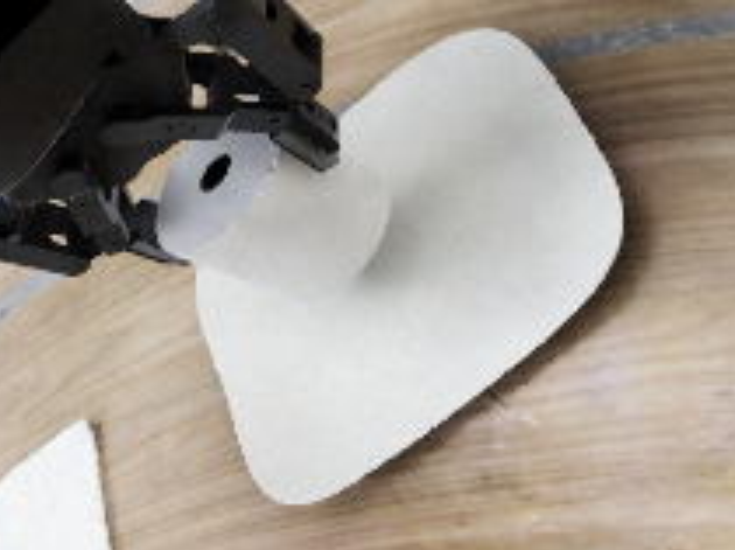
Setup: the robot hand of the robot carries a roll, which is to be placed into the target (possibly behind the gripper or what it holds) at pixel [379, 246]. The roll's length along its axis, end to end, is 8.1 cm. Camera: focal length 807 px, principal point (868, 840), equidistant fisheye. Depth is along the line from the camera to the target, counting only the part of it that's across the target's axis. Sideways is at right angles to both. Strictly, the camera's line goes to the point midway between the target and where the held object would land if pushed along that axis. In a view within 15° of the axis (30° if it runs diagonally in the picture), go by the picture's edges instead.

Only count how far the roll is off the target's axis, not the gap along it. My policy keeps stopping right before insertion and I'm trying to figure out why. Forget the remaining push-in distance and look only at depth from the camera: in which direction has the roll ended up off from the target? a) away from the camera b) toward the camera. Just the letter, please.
a

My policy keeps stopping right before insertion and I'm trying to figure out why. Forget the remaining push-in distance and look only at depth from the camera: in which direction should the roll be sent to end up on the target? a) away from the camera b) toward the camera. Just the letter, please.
b

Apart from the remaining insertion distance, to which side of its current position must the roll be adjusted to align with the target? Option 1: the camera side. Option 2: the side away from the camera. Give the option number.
1

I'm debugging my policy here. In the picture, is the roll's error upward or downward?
Downward

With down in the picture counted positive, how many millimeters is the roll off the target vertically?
8 mm

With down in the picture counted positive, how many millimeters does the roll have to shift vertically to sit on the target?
-8 mm
